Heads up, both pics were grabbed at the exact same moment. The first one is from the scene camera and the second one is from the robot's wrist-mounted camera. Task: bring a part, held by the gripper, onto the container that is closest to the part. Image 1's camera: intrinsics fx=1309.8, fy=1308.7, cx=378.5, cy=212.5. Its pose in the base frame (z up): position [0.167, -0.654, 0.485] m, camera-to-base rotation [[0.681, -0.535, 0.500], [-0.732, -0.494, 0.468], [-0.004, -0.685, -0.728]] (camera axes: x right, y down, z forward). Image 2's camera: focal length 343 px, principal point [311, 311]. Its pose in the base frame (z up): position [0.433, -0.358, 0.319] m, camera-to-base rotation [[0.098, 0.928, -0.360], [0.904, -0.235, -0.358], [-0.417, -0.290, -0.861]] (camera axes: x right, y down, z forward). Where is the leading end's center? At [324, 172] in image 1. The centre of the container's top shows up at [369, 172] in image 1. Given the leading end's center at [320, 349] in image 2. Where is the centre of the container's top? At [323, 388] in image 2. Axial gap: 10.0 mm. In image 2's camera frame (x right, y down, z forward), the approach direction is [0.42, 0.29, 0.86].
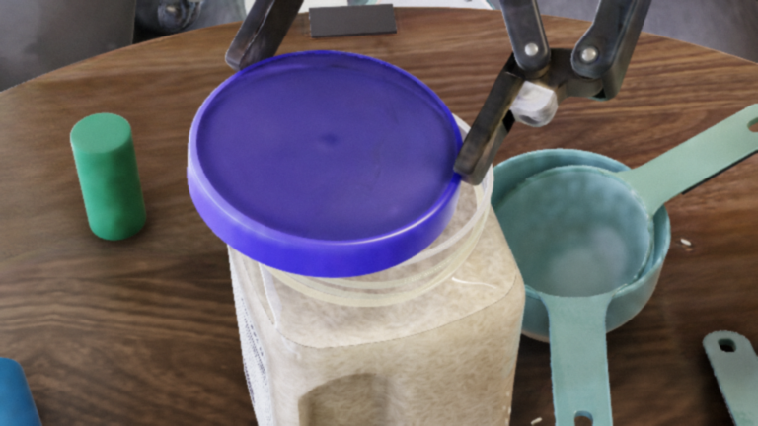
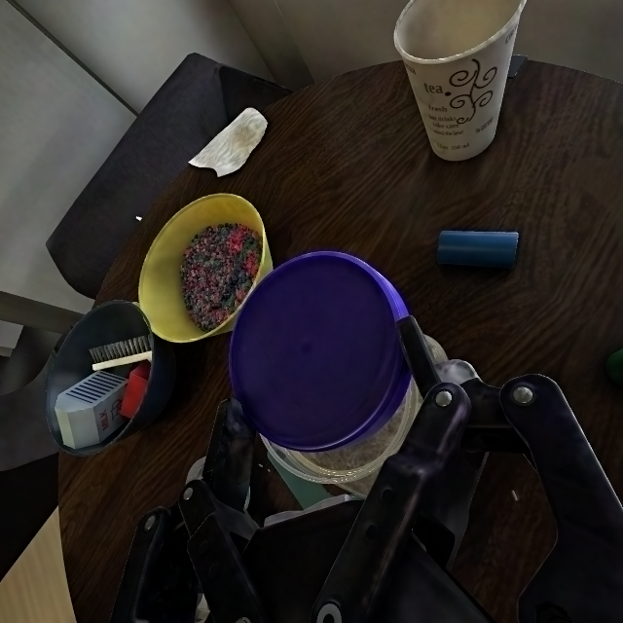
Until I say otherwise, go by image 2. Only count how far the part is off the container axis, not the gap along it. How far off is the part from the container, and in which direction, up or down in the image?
17.7 mm up

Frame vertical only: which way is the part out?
Toward the top

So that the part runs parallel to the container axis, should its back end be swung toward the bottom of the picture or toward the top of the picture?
up

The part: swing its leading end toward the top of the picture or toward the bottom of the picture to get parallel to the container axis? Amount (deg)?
4 degrees down

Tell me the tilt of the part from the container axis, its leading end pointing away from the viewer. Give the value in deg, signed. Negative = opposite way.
-4
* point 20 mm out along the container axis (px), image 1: [369, 131]
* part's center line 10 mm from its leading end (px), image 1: [326, 152]
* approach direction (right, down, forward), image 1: [0.00, 0.69, 0.73]
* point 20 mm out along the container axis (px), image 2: [306, 383]
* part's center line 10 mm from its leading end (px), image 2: [310, 346]
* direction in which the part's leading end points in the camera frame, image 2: [0.49, 0.24, 0.84]
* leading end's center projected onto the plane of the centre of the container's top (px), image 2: [327, 352]
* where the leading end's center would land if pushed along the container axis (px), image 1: [325, 192]
